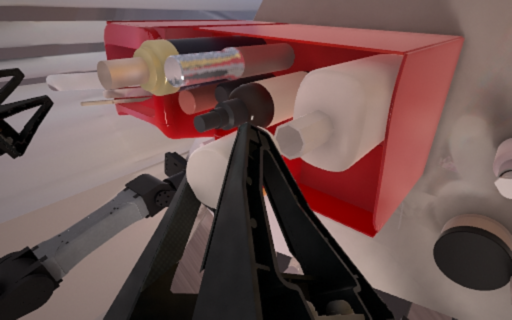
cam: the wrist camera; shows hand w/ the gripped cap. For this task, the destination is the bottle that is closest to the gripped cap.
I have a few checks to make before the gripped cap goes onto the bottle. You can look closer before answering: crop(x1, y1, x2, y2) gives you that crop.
crop(190, 70, 360, 240)
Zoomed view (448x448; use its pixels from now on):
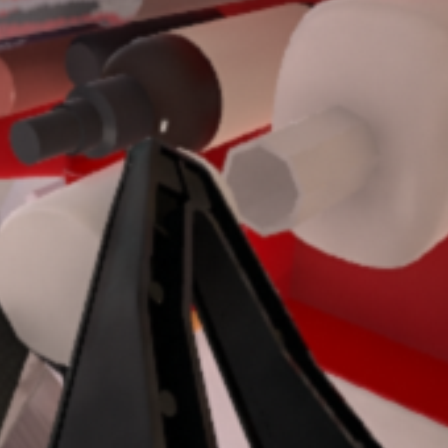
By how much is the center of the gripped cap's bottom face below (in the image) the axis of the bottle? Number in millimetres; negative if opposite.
-2.2
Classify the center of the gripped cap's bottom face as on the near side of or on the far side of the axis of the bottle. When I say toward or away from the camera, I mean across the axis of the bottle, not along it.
Near side
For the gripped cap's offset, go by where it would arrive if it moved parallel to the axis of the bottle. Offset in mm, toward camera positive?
1.5 mm
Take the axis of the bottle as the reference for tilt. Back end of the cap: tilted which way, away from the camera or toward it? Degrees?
Toward the camera, 12.8°
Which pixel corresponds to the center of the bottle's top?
(260, 187)
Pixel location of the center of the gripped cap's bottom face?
(172, 218)
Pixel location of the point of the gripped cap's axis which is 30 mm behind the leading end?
(79, 275)
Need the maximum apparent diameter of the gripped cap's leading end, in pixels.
146 px
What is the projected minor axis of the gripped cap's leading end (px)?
123 px
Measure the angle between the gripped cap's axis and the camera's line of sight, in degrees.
32.2 degrees
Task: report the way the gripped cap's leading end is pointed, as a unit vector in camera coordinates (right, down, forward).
[0.45, -0.30, 0.84]
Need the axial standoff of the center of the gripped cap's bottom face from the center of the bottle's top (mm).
28.1 mm
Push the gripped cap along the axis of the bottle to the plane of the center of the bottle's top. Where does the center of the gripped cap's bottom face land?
(261, 175)
